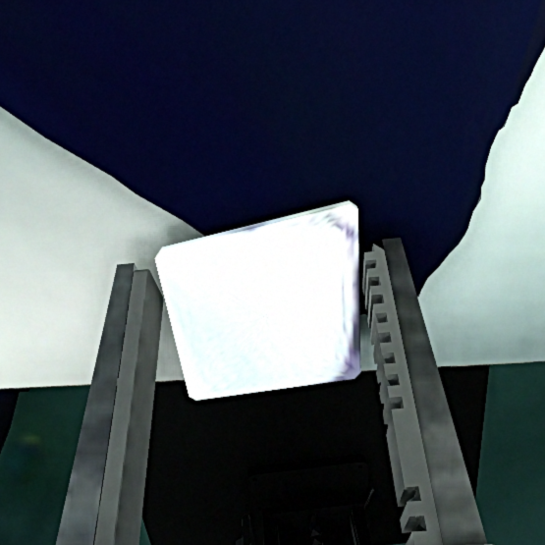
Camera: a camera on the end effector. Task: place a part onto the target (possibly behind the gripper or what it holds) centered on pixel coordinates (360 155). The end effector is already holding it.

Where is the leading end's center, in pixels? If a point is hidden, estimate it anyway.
(266, 305)

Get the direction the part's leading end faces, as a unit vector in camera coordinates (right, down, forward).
[0.00, -0.44, 0.90]

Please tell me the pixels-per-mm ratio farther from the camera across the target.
4.9

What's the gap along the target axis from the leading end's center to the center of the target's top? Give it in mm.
3 mm

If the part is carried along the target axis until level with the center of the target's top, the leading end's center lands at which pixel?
(265, 297)

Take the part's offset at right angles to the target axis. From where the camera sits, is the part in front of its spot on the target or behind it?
behind

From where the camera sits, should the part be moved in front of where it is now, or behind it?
in front

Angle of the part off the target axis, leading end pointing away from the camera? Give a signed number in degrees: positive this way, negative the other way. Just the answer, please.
3

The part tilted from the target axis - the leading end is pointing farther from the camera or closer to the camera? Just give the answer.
Farther
